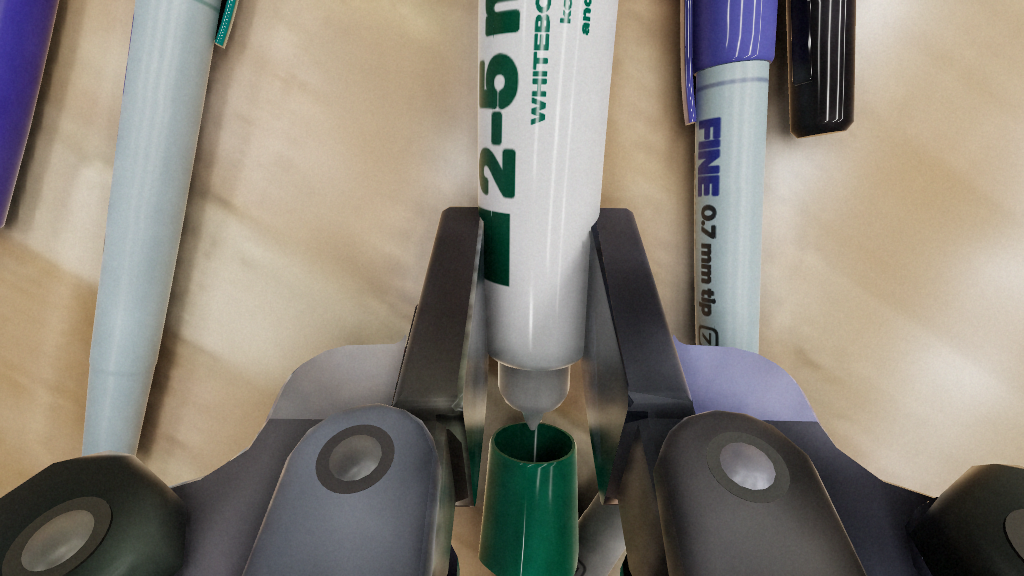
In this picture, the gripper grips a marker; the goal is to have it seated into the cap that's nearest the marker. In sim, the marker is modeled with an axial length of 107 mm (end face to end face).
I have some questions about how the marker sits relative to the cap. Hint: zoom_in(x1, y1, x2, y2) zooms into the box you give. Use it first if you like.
zoom_in(270, 170, 650, 550)
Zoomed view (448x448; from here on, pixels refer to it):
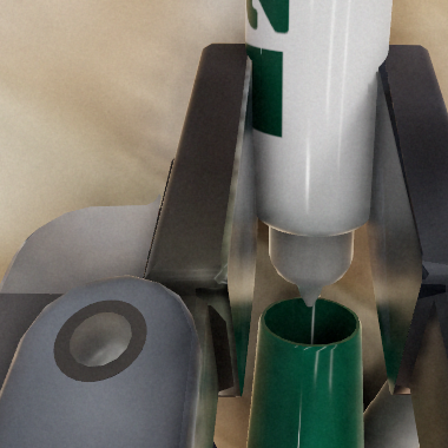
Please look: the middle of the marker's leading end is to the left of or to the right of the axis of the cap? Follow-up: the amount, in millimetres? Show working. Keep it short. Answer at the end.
Leading end at (309, 304), cap at (310, 319)
Gap along the axis ≈ 3.7 mm
Pushed straight in, it lands at (308, 327)
Its miss has a component of 1.9 px to the left
Scale that way ≈ 6.7 px/mm
Offset = 1.9 / 6.7 = 0.3 mm
Answer: left, 0.3 mm
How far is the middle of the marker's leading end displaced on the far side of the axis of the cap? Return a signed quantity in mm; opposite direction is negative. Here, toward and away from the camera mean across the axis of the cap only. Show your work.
Leading end at (309, 304), cap at (310, 319)
Gap along the axis ≈ 3.7 mm
Pushed straight in, it lands at (308, 327)
Its miss has a component of 7.8 px nearer to the camera
Scale that way ≈ 3.41 px/mm
Offset = 7.8 / 3.41 = 2.3 mm
Answer: -2.3
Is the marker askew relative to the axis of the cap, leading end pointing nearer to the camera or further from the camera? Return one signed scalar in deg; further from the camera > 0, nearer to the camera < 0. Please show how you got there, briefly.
If it were straight, the marker would be seen about 63° from end-on
It's seen about 54° from end-on
Its tail end leans 63 - 54 = 9° nearer to the camera, so its leading end points further from the camera
Answer: 9
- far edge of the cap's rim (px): (311, 298)
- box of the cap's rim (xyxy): [264, 298, 356, 345]
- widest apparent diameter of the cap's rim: 93 px
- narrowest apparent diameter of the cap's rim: 47 px
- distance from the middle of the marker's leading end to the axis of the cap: 2.3 mm
